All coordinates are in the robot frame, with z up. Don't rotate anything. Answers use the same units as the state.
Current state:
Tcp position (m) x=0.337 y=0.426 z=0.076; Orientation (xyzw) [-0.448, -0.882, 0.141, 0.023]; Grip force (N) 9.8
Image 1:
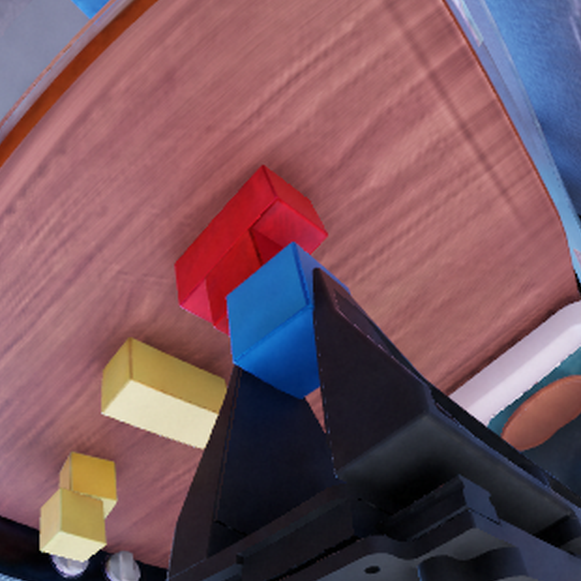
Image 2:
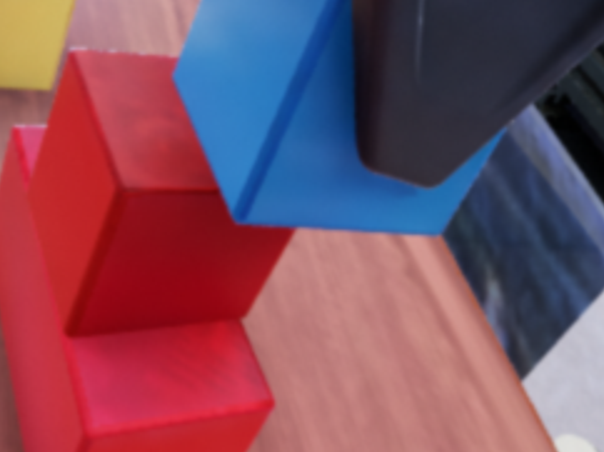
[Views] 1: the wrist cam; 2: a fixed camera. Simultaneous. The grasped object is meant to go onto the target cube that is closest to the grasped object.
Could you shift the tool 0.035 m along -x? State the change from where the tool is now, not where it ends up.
x=-0.035 y=0.000 z=0.000

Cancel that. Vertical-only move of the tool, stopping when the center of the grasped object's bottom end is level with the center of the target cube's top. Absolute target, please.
x=0.337 y=0.426 z=0.069
